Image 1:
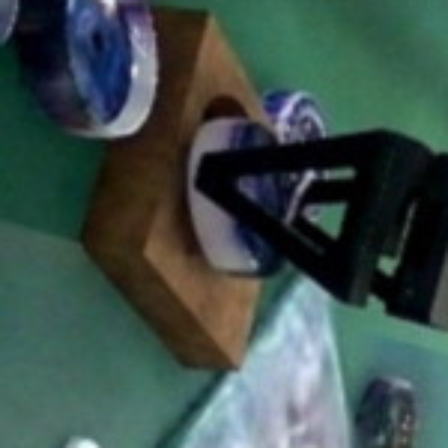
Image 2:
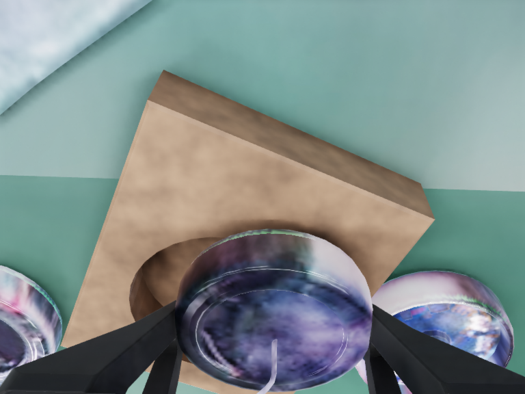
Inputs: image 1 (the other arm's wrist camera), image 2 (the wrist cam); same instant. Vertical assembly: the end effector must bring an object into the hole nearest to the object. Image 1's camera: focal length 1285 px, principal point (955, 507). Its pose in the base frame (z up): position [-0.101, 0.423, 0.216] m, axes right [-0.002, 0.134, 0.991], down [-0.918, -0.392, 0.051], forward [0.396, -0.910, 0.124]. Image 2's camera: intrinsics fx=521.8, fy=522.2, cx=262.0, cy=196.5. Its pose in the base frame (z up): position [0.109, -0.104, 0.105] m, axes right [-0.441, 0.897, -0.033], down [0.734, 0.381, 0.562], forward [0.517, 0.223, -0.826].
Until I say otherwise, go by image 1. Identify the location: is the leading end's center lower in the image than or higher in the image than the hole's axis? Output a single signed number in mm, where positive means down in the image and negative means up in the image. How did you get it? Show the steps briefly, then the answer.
Leading end at (222, 199), hole at (230, 177)
Gap along the axis ≈ 5.3 mm
Pushed straight in, it lands at (209, 198)
Its miss has a component of 23.1 px down in the image
Scale that way ≈ 2.47 px/mm
Offset = 23.1 / 2.47 = 9.4 mm
Answer: 9.4
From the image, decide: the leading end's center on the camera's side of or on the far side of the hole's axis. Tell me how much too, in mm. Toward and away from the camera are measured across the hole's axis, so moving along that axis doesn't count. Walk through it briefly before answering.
Image 1: leading end at (222, 199), hole at (230, 177)
Image 2: leading end at (273, 296), hole at (221, 309)
Let g be the gap along the axis, d the offset away from image 1's camera, and s the offset downward in image 1
s ≈ 9.4 mm
In image 1 it looks -3.0 mm out along the axis: 0.92 g + 0.38 d = -3.0
In image 2 it looks 17.0 mm across the axis (right is positive): -0.96 d - 0.29 s = 17.0
Solving: g = 5.2 mm, d = -20.5 mm
Answer: 20.5 mm to the camera's side
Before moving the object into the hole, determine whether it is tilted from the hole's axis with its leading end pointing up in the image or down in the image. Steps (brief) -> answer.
Leading end at (222, 199)
30 mm back along its center line: (300, 201)
If it were straight, that would be at (300, 205)
The difference has a component of 4.3 px up in the image
At about 2.48 px/mm, that's 4.3 / 2.48 = 1.7 mm
Its back end leans asin(1.7 / 30) = 3° that way, so its leading end points down in the image
Answer: down
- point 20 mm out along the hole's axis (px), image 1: (280, 181)
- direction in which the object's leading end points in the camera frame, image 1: [-0.99, 0.01, -0.12]
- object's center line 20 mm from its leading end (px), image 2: (272, 345)
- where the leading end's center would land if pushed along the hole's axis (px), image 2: (274, 285)
